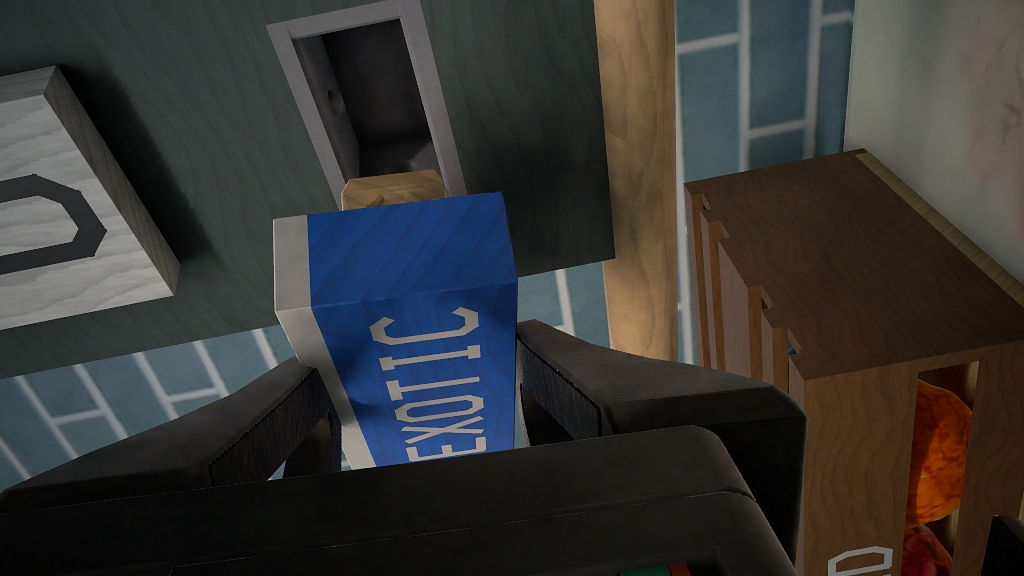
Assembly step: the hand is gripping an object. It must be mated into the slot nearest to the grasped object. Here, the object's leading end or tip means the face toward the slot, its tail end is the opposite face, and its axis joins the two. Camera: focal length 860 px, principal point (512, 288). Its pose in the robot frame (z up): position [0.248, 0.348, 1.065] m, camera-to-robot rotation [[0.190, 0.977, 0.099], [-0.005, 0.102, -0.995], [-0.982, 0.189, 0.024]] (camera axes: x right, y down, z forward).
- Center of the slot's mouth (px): (377, 122)
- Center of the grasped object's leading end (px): (402, 231)
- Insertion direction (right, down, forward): [-0.13, -0.72, 0.68]
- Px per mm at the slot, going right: 5.0
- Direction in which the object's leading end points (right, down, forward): [-0.15, -0.86, 0.49]
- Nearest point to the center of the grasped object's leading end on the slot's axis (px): (379, 180)
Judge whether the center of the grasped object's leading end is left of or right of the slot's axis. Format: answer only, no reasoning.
Right
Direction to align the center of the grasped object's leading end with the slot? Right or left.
Left
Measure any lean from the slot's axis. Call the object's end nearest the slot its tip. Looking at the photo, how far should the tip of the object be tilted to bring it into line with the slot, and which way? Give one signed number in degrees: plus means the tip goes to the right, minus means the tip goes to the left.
2.3°
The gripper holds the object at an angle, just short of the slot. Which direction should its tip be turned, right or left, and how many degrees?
Right, 2.3 degrees
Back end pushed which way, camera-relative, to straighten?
Toward the camera.
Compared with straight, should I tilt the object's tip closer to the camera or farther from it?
Farther from the camera.
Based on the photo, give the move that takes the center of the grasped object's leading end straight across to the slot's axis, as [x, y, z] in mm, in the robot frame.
[-10.1, 8.8, 1.0]
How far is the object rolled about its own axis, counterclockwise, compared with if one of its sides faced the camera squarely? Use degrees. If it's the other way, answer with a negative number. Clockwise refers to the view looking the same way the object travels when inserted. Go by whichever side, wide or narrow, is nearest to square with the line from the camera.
2.5
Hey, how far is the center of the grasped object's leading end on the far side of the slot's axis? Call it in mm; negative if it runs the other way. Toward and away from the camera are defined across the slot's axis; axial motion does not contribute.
13
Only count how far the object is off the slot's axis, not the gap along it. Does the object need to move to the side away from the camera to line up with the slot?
No
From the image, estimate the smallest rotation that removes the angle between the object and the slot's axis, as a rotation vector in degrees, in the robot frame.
[0, 0, 14]
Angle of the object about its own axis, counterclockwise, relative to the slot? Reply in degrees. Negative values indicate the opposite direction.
-6.9
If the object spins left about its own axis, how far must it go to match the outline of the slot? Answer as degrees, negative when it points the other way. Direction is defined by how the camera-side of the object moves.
6.9
